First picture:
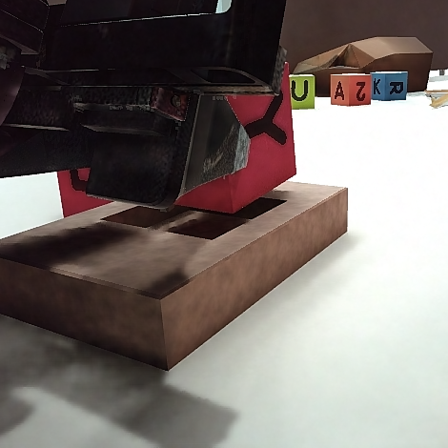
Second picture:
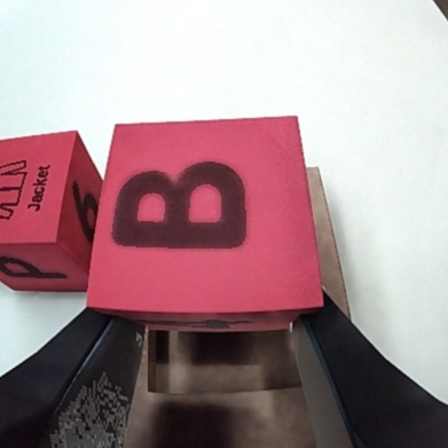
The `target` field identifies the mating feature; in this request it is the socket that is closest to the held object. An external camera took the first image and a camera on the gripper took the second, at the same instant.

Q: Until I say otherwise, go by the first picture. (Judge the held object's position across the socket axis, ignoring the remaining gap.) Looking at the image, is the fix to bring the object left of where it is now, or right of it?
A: The fix is to bring it left.
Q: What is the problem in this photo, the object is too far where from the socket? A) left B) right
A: B
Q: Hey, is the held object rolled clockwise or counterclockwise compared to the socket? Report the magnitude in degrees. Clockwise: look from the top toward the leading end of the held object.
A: 2° clockwise
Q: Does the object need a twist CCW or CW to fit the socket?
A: It needs a 2° twist CCW.
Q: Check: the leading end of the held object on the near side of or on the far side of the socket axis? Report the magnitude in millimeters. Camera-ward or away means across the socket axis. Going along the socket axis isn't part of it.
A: 15.4 mm to the far side
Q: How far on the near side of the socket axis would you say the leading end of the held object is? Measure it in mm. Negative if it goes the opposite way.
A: -15.4
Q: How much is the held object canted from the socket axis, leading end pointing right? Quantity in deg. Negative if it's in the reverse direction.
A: 4
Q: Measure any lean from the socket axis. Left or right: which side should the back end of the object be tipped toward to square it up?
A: Right
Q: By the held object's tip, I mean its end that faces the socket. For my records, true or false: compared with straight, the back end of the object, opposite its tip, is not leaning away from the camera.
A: True
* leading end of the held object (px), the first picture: [220, 186]
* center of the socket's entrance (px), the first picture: [198, 209]
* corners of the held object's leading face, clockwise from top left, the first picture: [138, 199], [210, 165], [297, 174], [233, 214]
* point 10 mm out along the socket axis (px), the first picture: [196, 186]
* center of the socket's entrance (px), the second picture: [227, 315]
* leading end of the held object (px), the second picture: [220, 262]
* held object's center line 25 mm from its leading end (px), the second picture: [212, 239]
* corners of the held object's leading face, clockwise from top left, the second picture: [155, 200], [286, 195], [298, 328], [147, 330]
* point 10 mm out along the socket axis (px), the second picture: [225, 308]
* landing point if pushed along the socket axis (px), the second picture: [221, 267]
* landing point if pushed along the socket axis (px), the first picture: [221, 198]
